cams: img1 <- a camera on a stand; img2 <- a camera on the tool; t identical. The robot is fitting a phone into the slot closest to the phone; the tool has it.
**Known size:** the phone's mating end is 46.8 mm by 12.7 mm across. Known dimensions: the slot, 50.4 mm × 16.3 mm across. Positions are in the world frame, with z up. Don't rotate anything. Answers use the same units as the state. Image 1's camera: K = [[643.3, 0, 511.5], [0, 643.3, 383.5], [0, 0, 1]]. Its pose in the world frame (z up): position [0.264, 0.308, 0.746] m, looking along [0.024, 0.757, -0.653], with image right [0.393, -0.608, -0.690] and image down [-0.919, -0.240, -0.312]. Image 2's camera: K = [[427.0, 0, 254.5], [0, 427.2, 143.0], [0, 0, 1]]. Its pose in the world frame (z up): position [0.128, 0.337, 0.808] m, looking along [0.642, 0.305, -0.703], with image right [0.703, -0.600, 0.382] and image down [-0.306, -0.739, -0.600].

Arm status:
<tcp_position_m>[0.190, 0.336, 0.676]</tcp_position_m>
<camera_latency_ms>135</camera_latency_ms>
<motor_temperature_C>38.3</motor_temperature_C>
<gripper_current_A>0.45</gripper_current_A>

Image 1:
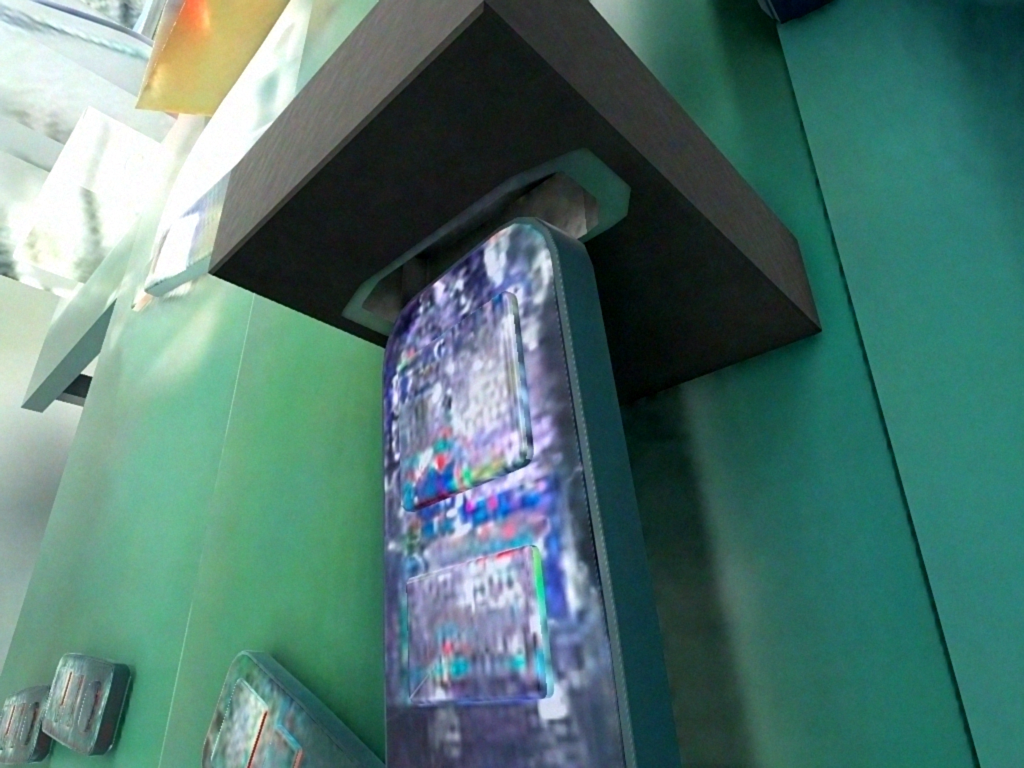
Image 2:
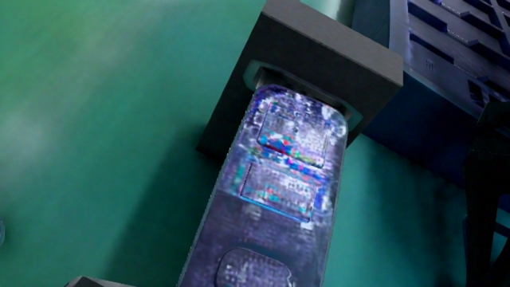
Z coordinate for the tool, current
0.676 m

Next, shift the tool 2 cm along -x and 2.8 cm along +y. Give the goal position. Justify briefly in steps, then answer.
Now at [0.190, 0.336, 0.676]
Move by [-0.020, 0.028, 0.000]
x: 0.190 - 0.020 = 0.170
y: 0.336 + 0.028 = 0.364
z: 0.676 + 0.000 = 0.676
So: [0.170, 0.364, 0.676]
